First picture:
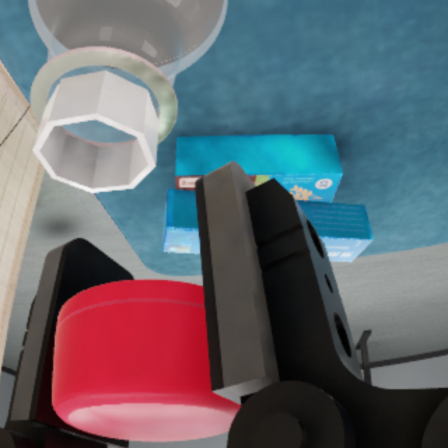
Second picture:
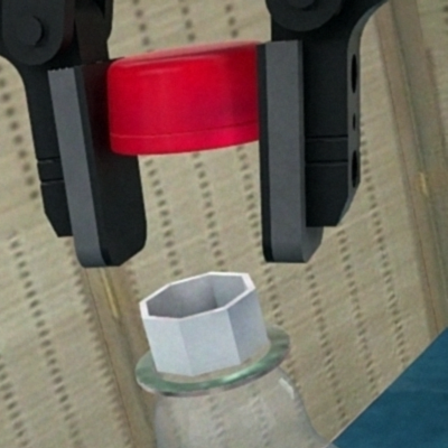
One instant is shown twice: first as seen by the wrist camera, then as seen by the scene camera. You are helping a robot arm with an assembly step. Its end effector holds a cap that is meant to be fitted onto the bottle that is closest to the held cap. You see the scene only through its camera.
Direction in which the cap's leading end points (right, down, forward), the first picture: [-0.02, -0.72, 0.69]
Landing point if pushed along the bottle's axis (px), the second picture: (236, 307)
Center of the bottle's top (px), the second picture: (195, 295)
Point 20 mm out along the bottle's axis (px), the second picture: (171, 205)
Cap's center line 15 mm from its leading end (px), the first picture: (152, 419)
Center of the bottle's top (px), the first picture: (93, 157)
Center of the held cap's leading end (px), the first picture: (153, 329)
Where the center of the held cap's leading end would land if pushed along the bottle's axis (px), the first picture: (162, 161)
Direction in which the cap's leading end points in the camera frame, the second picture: [0.14, 0.95, 0.28]
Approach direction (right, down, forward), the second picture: [0.30, 0.90, 0.33]
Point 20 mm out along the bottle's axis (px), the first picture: (78, 246)
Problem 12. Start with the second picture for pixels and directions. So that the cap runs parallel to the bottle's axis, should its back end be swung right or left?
Left
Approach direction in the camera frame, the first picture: [0.02, -0.83, 0.56]
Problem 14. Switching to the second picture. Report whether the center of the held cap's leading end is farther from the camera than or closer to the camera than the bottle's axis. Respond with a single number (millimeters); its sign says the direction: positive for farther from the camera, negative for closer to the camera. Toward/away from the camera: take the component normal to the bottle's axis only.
-11.9
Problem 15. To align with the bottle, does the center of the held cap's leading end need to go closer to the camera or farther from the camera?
Farther
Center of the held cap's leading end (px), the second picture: (194, 139)
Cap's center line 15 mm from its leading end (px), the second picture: (187, 56)
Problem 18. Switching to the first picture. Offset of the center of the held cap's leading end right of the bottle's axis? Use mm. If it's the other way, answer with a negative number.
13.9
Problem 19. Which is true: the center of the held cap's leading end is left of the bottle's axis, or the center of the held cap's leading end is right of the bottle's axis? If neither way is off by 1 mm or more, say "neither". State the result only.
Right
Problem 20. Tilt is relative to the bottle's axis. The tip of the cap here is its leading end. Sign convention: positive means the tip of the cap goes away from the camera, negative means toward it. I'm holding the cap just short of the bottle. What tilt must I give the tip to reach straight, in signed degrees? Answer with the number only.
-10
